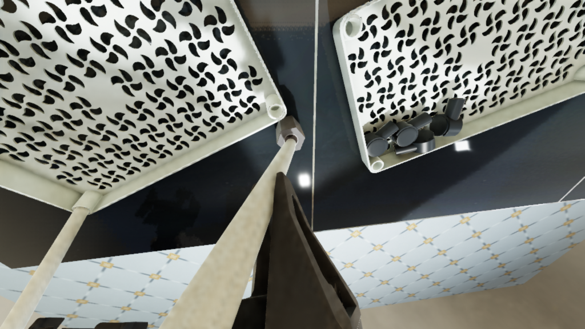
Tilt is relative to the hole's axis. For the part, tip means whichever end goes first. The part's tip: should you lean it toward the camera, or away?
toward
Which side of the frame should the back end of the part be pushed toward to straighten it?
Right
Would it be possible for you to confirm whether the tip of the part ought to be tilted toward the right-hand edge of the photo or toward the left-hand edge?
It ought to be tilted toward the left-hand edge.
